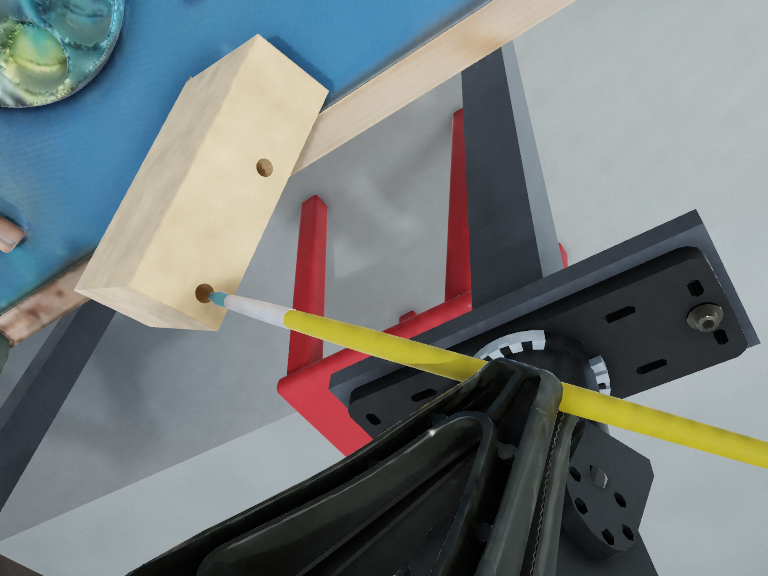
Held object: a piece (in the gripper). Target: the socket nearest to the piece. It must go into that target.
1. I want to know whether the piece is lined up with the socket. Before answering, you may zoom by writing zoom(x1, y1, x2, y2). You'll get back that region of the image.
zoom(180, 250, 280, 350)
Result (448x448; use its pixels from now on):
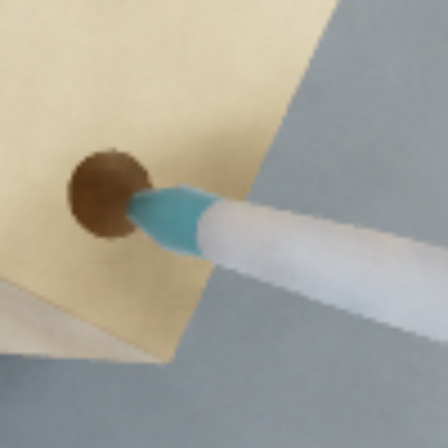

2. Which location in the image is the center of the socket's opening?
(110, 194)

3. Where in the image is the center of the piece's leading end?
(138, 207)

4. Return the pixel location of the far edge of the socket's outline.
(153, 192)

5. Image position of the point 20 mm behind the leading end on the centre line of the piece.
(288, 249)

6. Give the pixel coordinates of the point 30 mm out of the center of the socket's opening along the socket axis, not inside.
(308, 186)

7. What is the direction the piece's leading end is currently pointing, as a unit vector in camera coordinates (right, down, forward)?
[-0.66, -0.13, 0.74]

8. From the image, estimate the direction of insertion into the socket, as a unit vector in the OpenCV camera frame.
[-0.61, 0.02, 0.79]

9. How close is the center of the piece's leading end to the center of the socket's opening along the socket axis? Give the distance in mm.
1.6 mm

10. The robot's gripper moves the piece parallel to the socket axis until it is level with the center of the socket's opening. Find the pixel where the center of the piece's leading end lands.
(129, 207)

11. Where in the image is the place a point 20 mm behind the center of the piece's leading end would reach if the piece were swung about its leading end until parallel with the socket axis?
(267, 203)

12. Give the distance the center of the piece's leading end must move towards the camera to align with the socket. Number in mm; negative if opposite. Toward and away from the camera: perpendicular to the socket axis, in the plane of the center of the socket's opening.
1.3

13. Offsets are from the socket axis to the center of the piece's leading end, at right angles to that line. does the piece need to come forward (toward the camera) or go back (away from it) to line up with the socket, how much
forward, 1.3 mm

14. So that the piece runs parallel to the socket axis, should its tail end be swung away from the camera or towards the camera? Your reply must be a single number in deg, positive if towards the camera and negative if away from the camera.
4

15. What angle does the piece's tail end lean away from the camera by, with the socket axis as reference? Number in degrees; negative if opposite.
4

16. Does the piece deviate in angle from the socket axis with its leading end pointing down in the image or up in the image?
up

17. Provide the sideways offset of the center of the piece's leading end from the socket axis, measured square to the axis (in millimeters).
1.6
